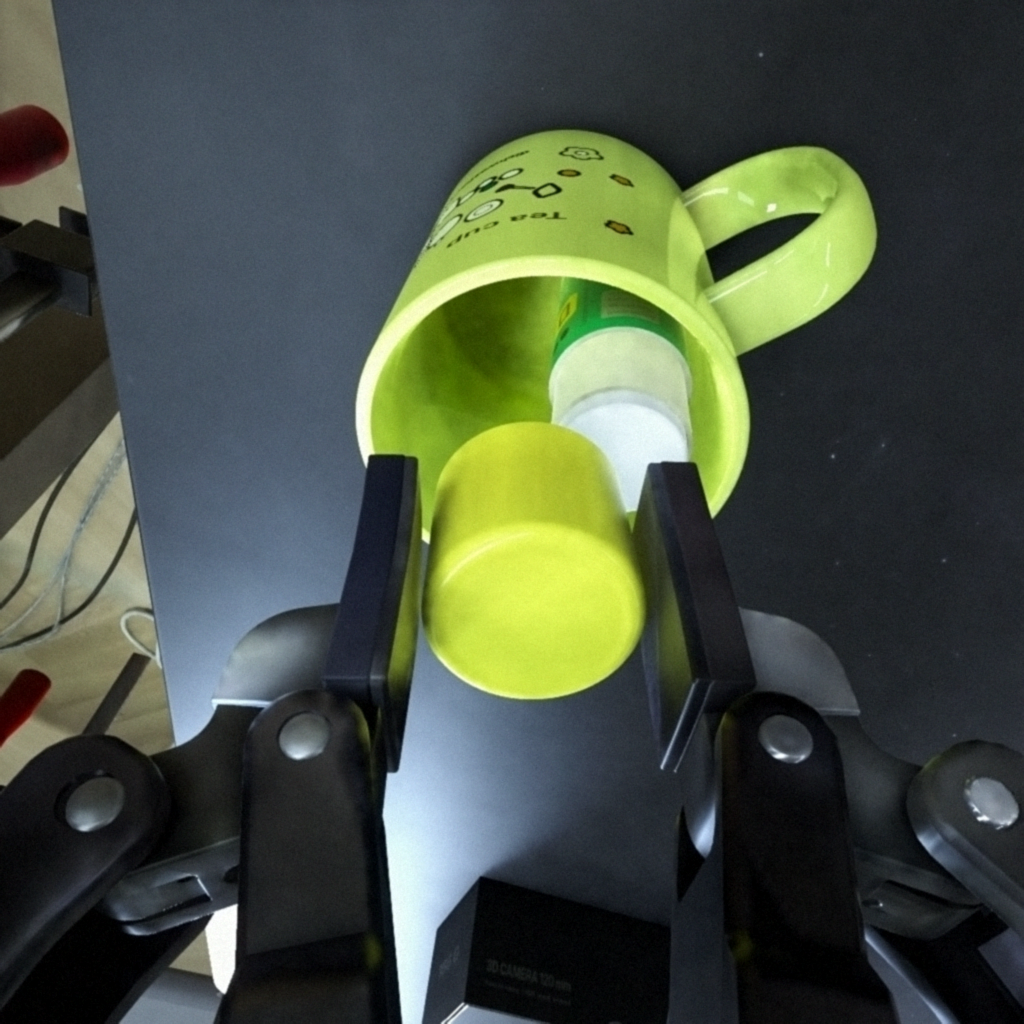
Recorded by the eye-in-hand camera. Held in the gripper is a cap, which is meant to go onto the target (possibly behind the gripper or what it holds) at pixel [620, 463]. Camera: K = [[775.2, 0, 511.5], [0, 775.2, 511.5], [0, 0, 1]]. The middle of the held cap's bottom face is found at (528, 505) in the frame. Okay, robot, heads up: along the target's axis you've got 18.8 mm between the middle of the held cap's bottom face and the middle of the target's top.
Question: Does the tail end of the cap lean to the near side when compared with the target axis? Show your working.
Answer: If it were straight, the cap would be seen about 40° from end-on
It's seen about 32° from end-on
Its tail end leans 40 - 32 = 8° to the near side, so its leading end points to the far side
Final answer: Yes

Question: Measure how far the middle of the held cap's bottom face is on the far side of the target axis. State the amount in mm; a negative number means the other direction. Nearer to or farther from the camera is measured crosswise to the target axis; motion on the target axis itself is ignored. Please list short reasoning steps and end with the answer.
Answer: Leading end at (528, 505), target at (620, 463)
Gap along the axis ≈ 18.8 mm
Pushed straight on, it lands at (536, 439)
Its miss has a component of 19.4 px to the near side
Scale that way ≈ 4.44 px/mm
Offset = 19.4 / 4.44 = 4.4 mm
Final answer: -4.4

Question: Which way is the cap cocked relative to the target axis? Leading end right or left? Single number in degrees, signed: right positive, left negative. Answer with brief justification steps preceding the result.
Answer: Leading end at (528, 505)
20 mm back along its center line: (532, 580)
If it were straight, that would be at (517, 592)
The difference has a component of 14.7 px right
At about 6.94 px/mm, that's 14.7 / 6.94 = 2.1 mm
Its tail end leans asin(2.1 / 20) = 6° that way, so its leading end points left
Final answer: -6
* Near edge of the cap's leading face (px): (528, 420)
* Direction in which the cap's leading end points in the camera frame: [-0.01, -0.54, 0.84]
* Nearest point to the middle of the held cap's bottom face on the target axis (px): (621, 530)
